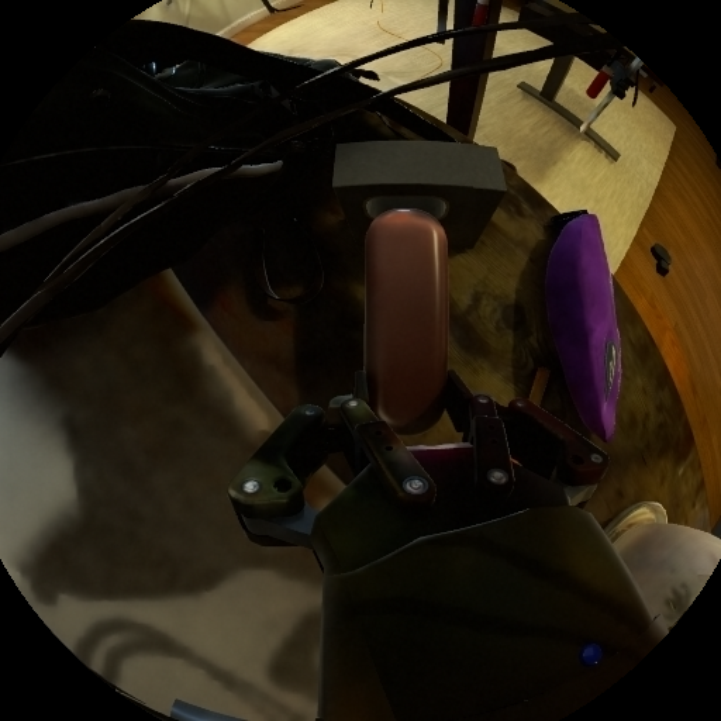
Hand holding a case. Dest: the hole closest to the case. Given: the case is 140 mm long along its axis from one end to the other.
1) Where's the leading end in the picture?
[405, 212]
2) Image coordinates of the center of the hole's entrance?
[406, 208]
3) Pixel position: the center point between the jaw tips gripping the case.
[404, 383]
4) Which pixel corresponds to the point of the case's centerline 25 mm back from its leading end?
[406, 248]
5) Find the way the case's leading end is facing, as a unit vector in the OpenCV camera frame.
[0.01, -1.00, -0.10]
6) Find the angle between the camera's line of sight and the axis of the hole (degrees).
59
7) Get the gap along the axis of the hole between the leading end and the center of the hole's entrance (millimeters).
11.0
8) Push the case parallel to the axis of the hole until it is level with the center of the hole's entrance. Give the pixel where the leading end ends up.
[405, 198]
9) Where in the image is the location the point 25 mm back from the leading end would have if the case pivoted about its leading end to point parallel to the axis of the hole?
[406, 247]
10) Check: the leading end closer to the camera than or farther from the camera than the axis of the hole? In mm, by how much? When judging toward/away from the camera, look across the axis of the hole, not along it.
14.0 mm closer
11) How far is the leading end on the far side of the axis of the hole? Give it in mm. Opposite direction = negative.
-14.0
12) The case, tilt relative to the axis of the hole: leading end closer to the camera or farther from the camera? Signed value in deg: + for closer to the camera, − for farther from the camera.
+6
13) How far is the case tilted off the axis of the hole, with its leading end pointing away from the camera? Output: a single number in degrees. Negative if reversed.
-6
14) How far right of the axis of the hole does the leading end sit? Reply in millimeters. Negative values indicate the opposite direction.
-0.5
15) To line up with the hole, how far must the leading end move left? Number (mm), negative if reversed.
-0.5
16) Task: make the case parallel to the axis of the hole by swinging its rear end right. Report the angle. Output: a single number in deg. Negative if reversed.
0
